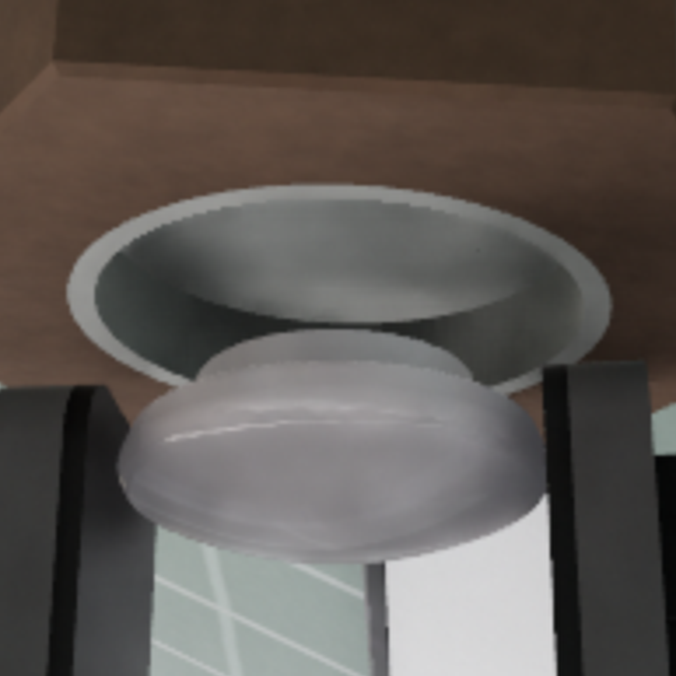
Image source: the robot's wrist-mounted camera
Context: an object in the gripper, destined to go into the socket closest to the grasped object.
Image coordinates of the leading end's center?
[334, 385]
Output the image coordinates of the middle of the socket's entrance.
[339, 313]
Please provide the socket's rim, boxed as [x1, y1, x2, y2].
[95, 198, 582, 405]
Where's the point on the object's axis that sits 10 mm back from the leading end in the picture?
[334, 521]
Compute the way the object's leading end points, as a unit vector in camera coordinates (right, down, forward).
[0.00, -0.93, 0.37]
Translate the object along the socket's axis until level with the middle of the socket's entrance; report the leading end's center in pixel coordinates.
[336, 325]
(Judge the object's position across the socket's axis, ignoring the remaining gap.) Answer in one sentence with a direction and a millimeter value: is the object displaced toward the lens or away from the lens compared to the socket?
It is displaced 2 mm away from the lens.
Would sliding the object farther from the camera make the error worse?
Yes
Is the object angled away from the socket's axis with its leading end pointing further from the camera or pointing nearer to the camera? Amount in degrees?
0°
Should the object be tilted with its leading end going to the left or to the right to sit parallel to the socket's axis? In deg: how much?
Right, 2°
